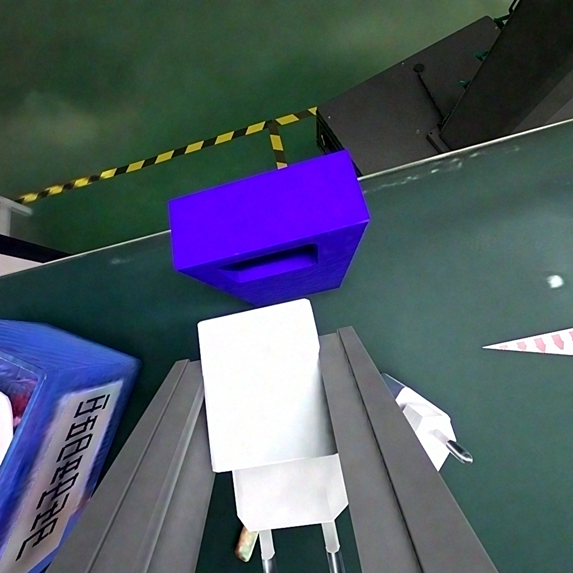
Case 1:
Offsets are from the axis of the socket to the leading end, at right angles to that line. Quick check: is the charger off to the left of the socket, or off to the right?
It's off to the left.
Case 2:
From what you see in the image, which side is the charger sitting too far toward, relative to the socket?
The left
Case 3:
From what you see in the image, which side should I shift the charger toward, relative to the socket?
The right
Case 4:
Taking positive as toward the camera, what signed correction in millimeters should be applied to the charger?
-4.1 mm
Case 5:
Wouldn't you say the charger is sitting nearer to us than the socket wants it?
Yes
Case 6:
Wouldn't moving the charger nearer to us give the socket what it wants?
No
